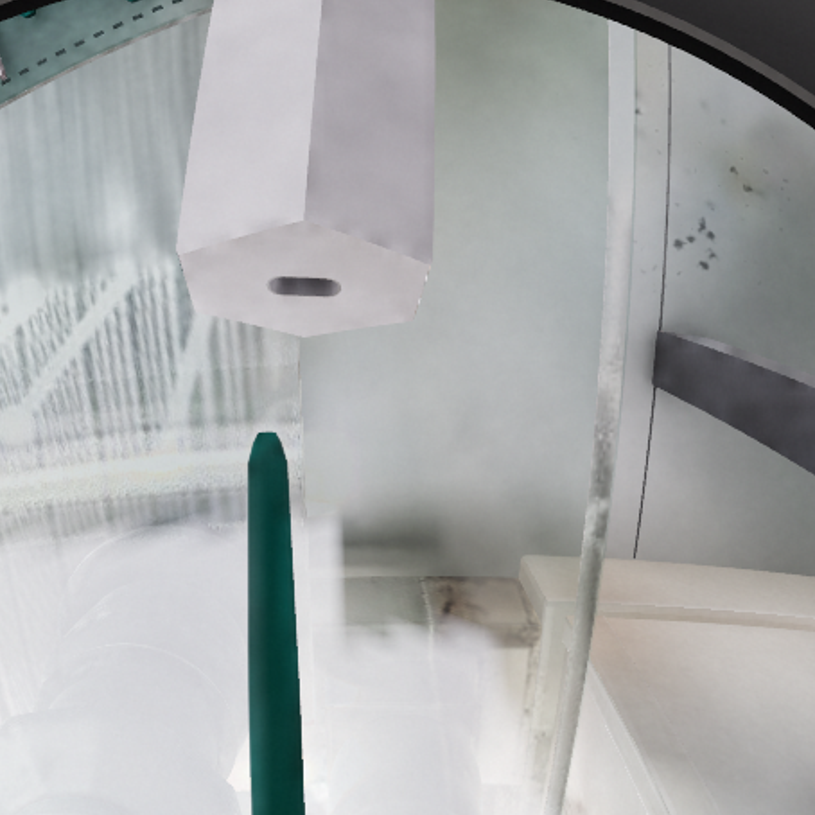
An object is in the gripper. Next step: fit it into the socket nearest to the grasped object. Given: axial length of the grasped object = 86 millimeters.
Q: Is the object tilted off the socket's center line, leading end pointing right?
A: No
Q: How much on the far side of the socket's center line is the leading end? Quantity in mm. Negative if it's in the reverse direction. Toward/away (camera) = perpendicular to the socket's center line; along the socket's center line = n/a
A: -4.6
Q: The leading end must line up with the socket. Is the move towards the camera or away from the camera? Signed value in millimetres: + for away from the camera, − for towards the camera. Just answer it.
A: 4.6
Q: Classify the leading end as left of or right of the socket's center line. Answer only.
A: Left
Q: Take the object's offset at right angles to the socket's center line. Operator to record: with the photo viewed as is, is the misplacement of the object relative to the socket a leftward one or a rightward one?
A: Leftward
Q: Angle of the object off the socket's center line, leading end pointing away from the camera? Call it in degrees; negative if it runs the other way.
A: -6
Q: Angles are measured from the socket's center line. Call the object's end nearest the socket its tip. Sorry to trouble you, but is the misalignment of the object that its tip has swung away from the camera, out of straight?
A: No
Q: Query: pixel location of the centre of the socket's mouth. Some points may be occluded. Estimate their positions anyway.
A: (303, 286)
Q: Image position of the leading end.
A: (266, 433)
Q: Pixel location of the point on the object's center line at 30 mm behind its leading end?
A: (277, 743)
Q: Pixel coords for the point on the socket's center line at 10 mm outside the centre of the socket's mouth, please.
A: (298, 370)
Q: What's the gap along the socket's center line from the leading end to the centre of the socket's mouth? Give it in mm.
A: 18.5 mm
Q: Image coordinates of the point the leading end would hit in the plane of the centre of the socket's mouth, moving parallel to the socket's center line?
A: (278, 265)
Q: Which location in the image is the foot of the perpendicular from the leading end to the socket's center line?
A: (293, 447)
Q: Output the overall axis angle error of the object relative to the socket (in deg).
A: 8 degrees
